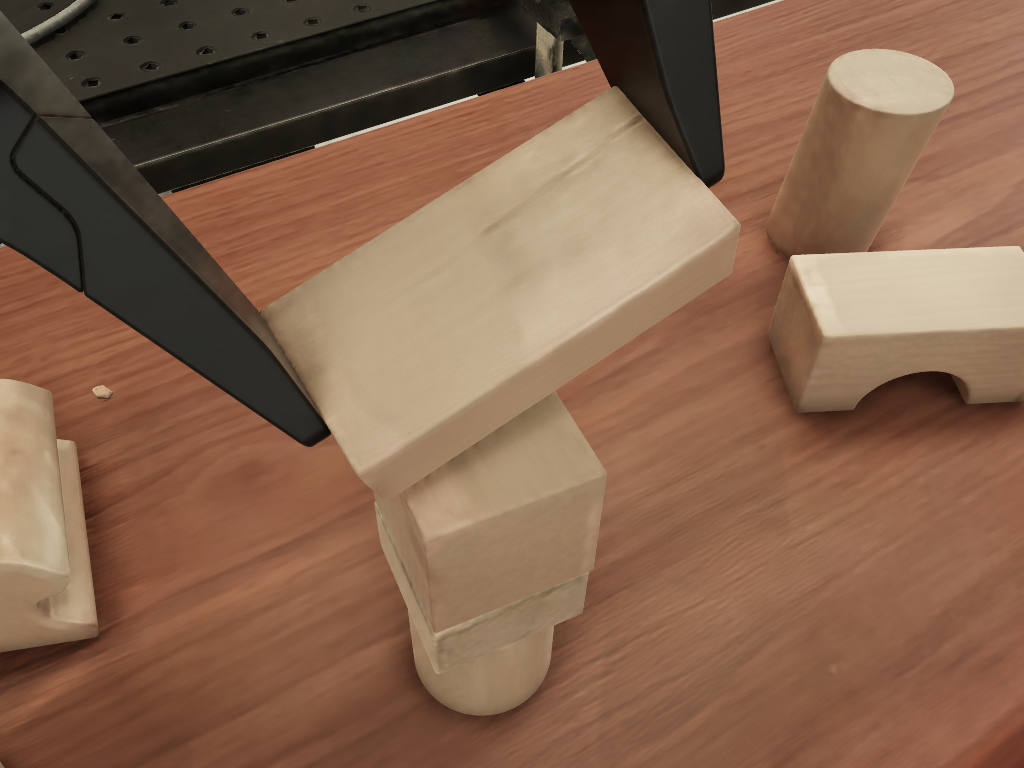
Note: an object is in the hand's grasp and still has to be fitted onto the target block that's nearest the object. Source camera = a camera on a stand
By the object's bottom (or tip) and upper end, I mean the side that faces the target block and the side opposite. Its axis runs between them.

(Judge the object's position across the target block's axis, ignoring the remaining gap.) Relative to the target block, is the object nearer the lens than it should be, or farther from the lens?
Farther

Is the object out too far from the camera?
Yes

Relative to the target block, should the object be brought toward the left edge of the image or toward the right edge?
It should be brought toward the left edge.

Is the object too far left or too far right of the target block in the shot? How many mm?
Right, 4.3 mm

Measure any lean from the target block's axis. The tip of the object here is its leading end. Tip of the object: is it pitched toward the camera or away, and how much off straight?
Away, 21°

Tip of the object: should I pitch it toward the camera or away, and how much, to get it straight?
Toward, 21°

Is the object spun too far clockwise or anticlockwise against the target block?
anticlockwise

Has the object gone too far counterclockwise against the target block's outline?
Yes

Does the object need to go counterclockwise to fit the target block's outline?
No

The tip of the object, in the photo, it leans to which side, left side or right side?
right
